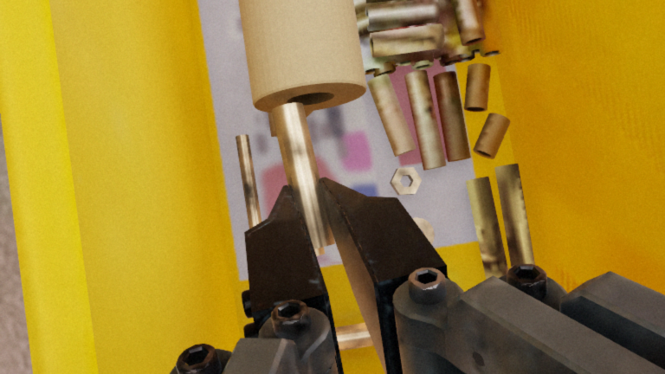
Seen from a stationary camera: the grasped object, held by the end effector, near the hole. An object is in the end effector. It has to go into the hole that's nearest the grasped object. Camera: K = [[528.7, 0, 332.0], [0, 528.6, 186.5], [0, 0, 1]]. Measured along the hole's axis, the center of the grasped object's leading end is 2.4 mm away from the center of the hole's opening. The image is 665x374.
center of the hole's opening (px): (310, 99)
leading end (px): (287, 107)
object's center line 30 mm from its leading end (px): (313, 220)
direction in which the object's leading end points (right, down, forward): [-0.23, -0.97, 0.07]
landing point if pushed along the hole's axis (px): (285, 98)

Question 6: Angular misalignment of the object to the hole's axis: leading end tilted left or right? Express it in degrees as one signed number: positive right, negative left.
-5

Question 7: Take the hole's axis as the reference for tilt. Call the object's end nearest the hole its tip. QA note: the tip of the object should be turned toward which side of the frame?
Right

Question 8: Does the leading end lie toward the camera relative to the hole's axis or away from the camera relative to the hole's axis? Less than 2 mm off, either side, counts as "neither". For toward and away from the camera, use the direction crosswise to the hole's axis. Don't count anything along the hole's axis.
toward
